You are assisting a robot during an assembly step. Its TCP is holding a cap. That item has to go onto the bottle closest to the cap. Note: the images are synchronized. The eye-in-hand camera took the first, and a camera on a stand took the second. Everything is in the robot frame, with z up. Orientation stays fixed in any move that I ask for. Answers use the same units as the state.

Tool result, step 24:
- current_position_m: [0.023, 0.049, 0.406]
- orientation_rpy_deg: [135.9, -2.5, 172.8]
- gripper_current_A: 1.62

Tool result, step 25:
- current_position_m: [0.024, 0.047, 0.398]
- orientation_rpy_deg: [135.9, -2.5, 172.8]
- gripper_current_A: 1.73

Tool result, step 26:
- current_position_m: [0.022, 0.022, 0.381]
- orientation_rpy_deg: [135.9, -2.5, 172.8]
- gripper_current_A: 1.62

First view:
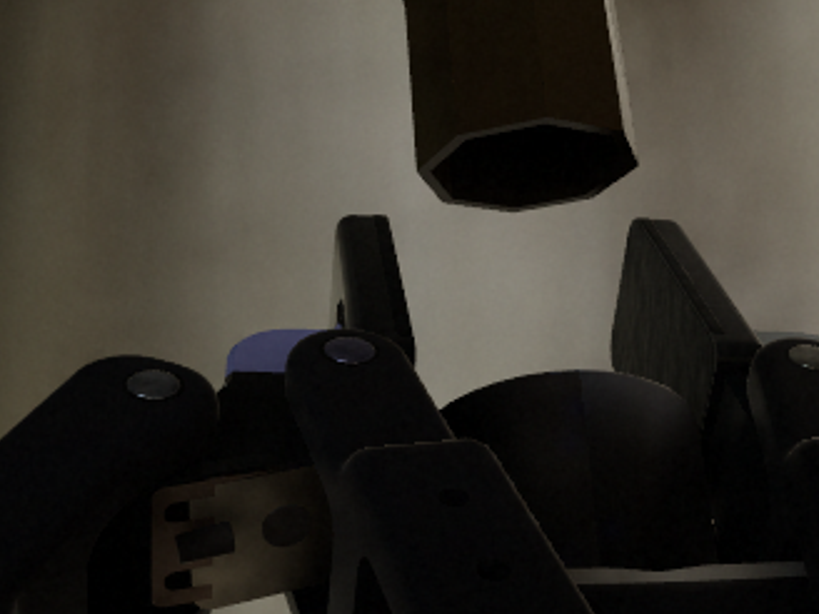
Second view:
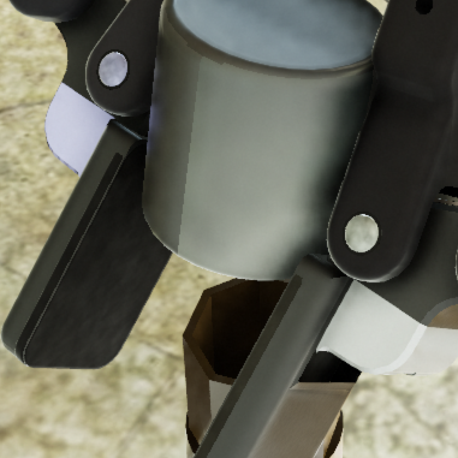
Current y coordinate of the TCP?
0.022 m
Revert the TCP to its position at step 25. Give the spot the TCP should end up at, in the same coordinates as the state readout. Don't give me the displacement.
[0.024, 0.047, 0.398]
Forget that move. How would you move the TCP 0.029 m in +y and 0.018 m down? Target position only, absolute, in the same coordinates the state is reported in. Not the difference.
[0.022, 0.051, 0.363]
